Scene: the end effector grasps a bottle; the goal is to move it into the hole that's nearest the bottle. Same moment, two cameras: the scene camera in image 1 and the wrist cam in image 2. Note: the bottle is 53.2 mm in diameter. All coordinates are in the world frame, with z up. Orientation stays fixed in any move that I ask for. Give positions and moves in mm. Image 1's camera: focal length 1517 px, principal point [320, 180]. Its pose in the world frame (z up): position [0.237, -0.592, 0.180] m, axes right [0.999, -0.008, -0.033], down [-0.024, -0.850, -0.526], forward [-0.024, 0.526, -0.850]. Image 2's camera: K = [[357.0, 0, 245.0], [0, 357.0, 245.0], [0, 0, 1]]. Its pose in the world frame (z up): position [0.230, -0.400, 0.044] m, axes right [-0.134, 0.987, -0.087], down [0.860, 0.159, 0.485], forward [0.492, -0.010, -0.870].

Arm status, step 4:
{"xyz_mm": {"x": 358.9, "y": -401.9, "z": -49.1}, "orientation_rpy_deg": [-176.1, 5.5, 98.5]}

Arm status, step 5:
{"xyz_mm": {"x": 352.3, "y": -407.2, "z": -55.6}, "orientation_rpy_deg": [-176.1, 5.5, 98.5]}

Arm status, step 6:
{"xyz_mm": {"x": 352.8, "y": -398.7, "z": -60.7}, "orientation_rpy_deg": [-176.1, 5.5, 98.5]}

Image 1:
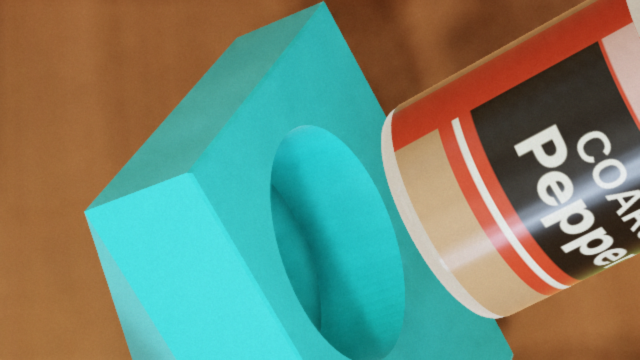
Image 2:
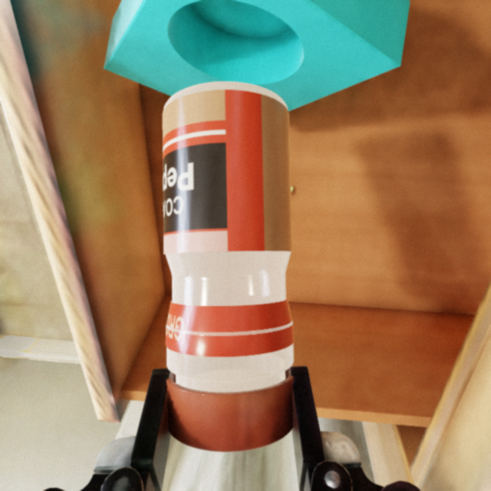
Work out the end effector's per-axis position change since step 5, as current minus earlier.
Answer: {"x": 0.5, "y": 8.5, "z": -5.1}
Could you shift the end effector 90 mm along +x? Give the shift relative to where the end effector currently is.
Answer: {"x": 90.0, "y": 0.0, "z": 0.0}
